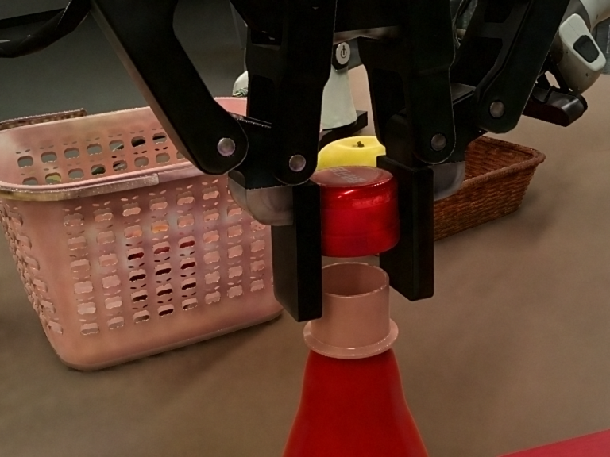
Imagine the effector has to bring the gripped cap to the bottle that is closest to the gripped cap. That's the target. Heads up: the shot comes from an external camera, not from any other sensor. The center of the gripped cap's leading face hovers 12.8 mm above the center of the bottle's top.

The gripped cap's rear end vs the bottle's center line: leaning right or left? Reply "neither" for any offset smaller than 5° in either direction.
neither
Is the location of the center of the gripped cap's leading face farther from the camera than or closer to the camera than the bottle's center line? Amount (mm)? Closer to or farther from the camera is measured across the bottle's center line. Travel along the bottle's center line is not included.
closer, 2.2 mm
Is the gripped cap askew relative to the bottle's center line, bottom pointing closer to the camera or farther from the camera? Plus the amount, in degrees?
closer, 4°
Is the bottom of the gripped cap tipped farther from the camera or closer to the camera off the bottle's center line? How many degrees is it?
closer, 4°
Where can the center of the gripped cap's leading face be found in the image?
(350, 240)
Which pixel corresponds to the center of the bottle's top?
(348, 278)
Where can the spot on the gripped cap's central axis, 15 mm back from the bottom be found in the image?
(347, 190)
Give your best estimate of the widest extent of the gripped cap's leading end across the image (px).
99 px
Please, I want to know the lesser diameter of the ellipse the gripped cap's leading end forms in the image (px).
33 px
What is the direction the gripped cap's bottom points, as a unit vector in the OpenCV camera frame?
[0.07, 0.95, 0.31]
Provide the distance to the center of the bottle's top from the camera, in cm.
24.2 cm
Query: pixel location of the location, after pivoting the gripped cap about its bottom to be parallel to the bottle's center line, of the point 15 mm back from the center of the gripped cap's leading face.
(349, 191)
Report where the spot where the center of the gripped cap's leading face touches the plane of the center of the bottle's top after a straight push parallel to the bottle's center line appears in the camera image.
(351, 281)
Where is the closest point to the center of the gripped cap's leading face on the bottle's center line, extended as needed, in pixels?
(347, 237)
